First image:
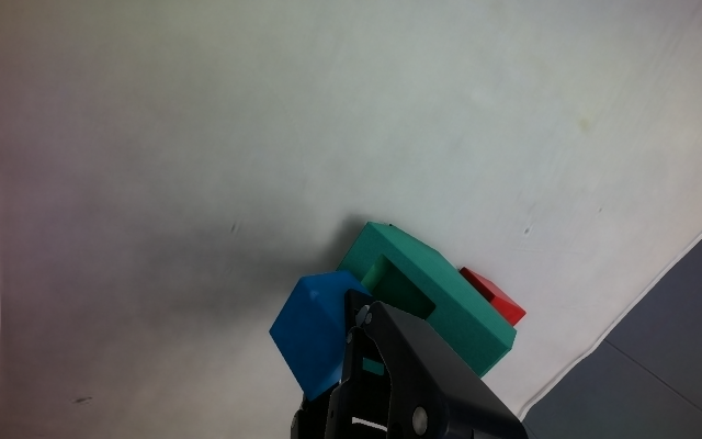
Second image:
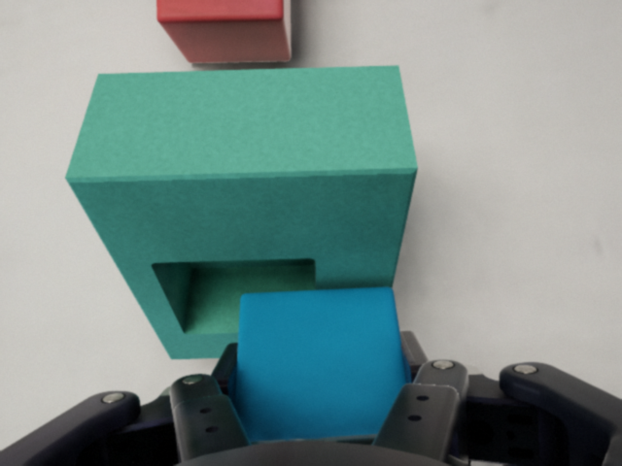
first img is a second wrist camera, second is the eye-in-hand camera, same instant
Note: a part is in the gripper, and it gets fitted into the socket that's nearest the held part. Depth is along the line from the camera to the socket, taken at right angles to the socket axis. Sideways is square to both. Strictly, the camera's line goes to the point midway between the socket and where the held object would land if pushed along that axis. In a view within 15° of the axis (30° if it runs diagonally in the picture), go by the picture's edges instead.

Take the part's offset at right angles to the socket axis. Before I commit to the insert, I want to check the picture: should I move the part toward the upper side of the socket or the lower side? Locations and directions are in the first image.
Move it toward the upper side in the picture.

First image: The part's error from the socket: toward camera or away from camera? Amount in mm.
Away from camera, 28.9 mm.

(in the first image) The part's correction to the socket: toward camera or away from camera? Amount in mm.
Toward camera, 28.9 mm.

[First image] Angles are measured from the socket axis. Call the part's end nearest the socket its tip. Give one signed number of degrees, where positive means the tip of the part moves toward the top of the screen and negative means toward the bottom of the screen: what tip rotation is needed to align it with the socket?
-3
